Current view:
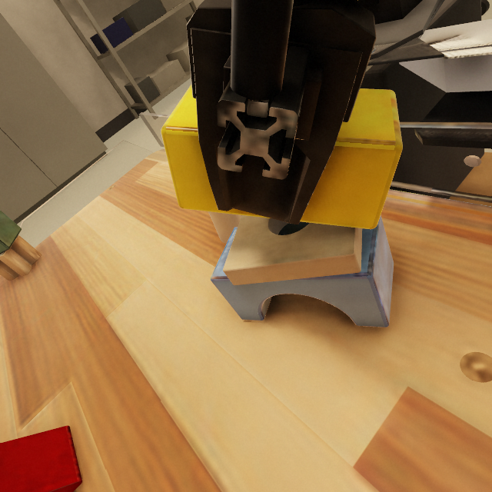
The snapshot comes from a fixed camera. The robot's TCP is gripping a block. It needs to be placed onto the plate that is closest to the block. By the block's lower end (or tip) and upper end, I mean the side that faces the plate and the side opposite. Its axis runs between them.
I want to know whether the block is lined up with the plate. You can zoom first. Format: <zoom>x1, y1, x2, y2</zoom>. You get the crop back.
<zoom>140, 60, 410, 330</zoom>
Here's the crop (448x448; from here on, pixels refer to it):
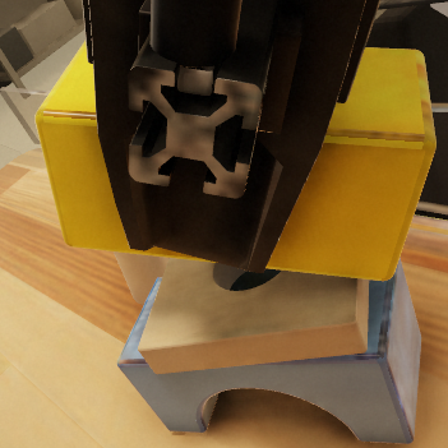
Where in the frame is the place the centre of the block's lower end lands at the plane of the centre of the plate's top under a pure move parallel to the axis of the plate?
[252, 262]
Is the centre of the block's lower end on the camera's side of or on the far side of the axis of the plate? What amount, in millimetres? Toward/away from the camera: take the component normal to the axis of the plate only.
1 mm to the camera's side
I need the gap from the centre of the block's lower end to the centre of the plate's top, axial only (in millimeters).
13
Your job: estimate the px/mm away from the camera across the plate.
2.8
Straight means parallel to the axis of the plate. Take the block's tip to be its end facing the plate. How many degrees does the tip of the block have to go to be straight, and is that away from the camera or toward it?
12.1°, toward the camera
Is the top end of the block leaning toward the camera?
Yes
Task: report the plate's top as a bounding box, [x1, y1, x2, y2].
[133, 175, 363, 351]
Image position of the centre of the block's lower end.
[230, 217]
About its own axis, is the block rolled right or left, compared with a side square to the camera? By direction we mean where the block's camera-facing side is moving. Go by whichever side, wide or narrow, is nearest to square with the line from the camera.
left
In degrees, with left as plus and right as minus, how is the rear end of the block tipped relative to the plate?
-20.6°
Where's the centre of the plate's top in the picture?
[252, 260]
